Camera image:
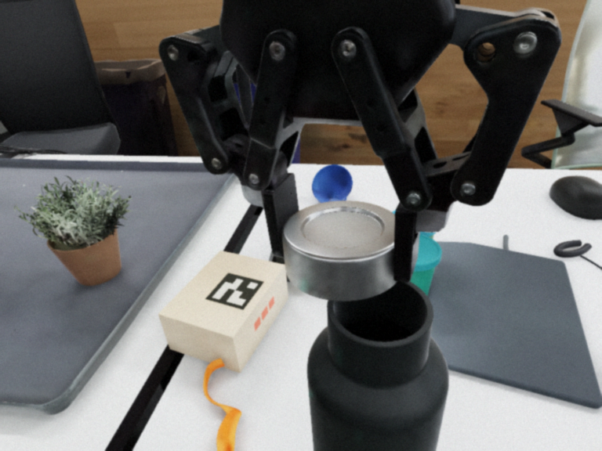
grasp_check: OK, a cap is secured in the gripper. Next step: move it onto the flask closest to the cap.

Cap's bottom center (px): (343, 264)
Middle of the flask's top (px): (379, 305)
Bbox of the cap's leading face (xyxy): [285, 235, 402, 302]
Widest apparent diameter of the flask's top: 107 px
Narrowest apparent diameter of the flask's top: 73 px
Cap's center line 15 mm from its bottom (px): (342, 238)
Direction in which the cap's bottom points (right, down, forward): [0.07, 0.87, 0.48]
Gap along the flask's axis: 11.1 mm
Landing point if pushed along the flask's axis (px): (343, 282)

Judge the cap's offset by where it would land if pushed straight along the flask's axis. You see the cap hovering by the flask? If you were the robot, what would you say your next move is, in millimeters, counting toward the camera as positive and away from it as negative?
+15.7 mm

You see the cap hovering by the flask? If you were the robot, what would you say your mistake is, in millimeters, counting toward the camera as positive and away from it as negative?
-15.7 mm

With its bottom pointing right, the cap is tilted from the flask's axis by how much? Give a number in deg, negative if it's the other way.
0.7

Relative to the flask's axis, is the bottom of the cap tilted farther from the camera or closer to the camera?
Closer
